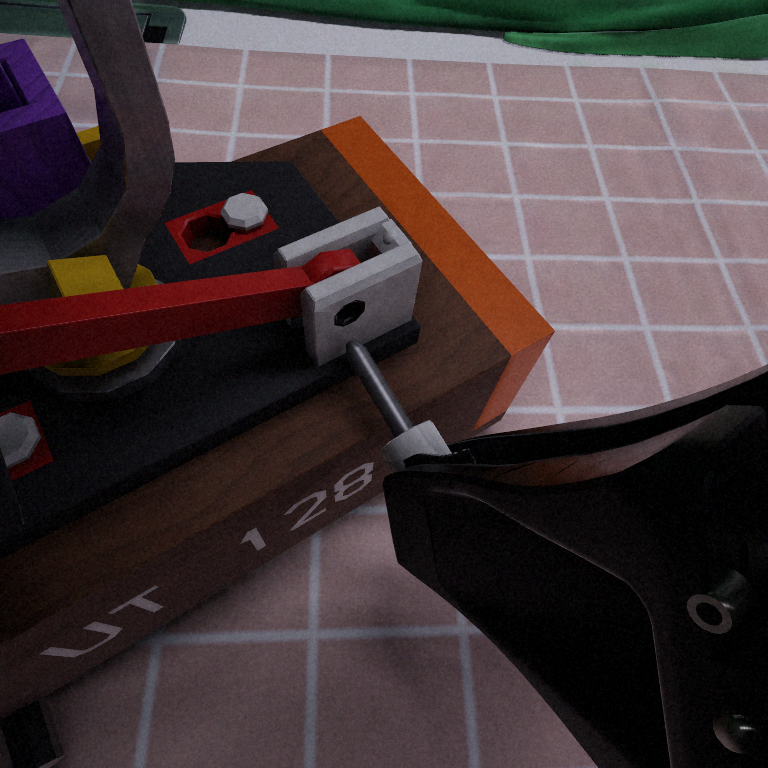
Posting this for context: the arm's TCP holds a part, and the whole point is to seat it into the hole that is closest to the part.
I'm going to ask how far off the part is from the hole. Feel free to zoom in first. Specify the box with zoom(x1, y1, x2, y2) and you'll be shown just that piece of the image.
zoom(290, 260, 480, 450)
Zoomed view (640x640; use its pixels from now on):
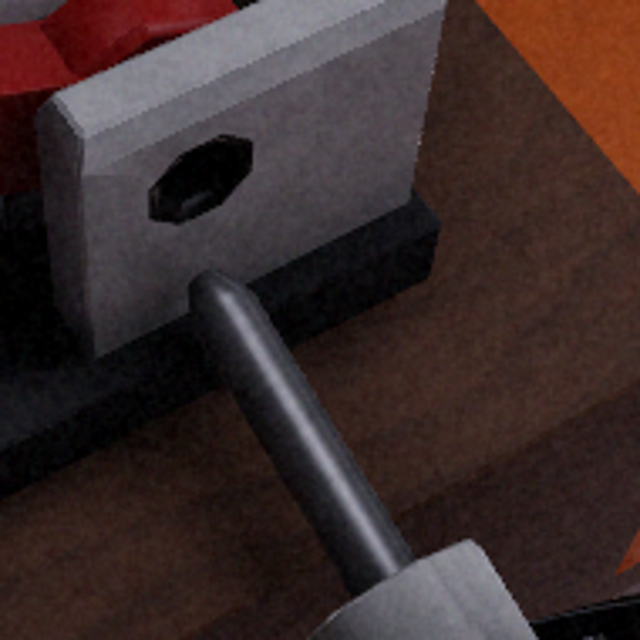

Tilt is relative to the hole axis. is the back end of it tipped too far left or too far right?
left

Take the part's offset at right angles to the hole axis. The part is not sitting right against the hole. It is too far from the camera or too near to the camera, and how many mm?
Too far from the camera, by 9.2 mm.

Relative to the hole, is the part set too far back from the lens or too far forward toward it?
Too far back from the lens, 9.2 mm.

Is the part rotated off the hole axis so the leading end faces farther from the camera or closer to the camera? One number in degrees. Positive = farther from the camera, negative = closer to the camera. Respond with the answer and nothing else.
-7
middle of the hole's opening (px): [200, 180]
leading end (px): [202, 277]
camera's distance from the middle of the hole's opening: 12.4 cm
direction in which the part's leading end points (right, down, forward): [-0.50, -0.83, 0.25]
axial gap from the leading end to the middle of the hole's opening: 1.2 mm
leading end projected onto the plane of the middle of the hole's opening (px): [193, 264]
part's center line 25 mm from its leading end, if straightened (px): [399, 555]
